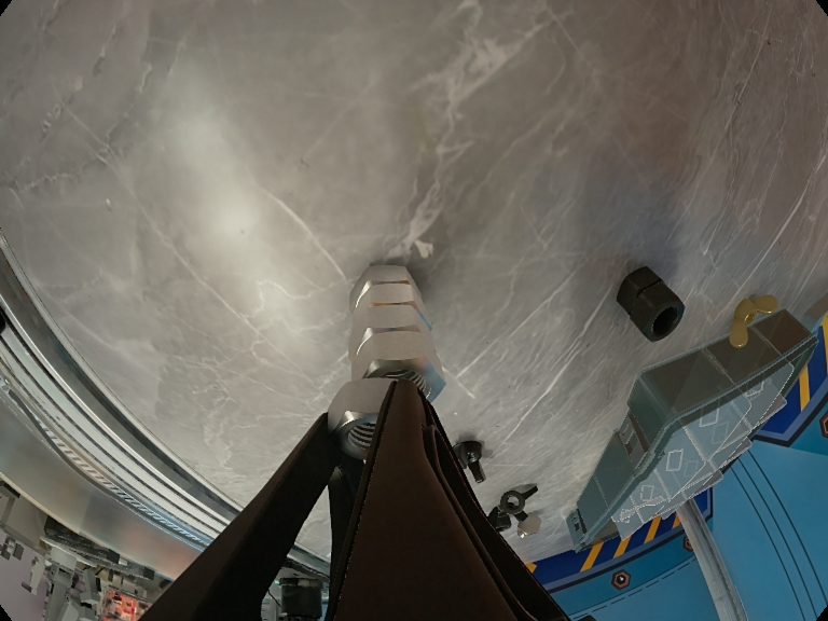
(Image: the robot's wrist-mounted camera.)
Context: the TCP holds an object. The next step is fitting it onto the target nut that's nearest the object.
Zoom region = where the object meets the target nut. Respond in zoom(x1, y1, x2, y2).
zoom(240, 300, 450, 510)
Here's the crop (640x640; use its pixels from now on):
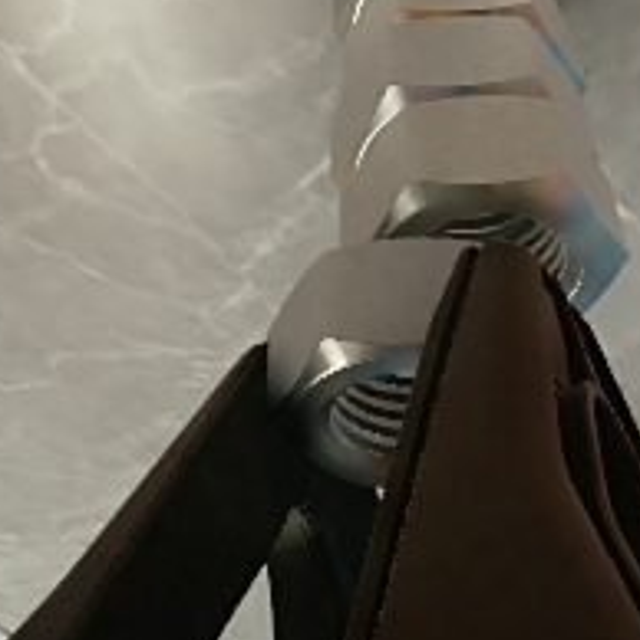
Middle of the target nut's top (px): [485, 278]
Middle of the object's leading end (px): [411, 319]
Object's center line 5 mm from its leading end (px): [413, 363]
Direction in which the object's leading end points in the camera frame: [-0.12, -0.59, 0.80]
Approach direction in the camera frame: [-0.12, -0.59, 0.80]
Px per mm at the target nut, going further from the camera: 7.2
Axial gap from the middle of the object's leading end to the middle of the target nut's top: 1 mm
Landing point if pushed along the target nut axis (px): [410, 308]
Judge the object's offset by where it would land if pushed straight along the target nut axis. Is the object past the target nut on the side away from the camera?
Yes
